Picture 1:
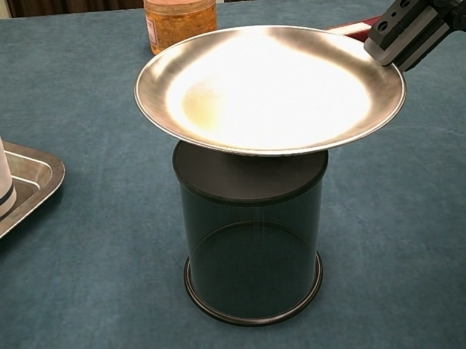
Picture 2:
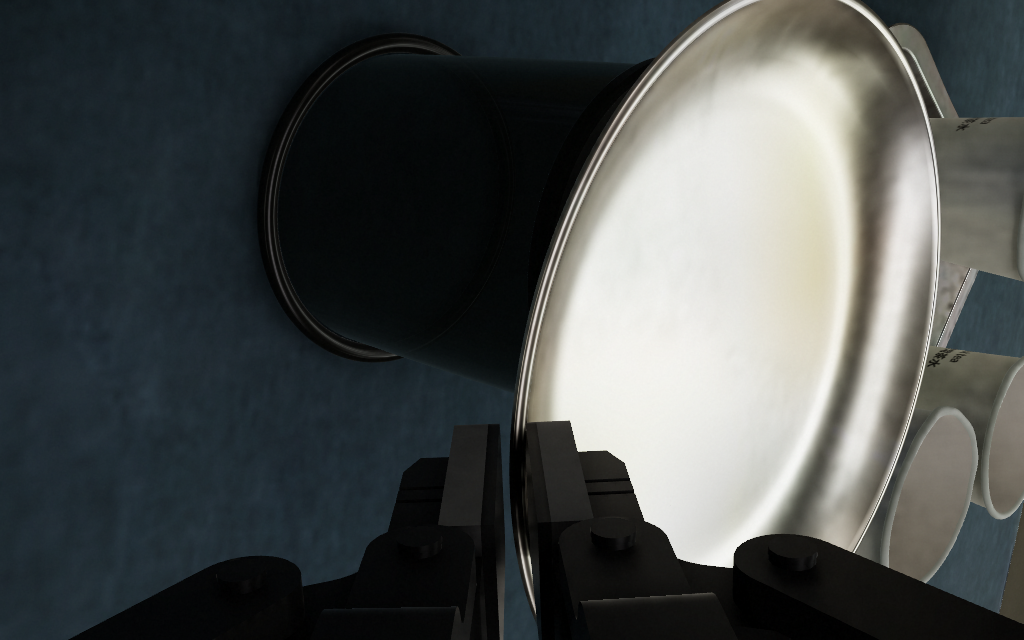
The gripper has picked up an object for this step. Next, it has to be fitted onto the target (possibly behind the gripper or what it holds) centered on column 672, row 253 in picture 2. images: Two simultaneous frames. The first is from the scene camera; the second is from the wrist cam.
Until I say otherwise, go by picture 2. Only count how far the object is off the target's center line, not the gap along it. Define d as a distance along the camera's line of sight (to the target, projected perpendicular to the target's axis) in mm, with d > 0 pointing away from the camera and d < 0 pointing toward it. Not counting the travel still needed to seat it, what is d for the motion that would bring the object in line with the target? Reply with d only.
9.7
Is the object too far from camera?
No
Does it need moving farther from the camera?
Yes.
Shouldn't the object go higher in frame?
Yes
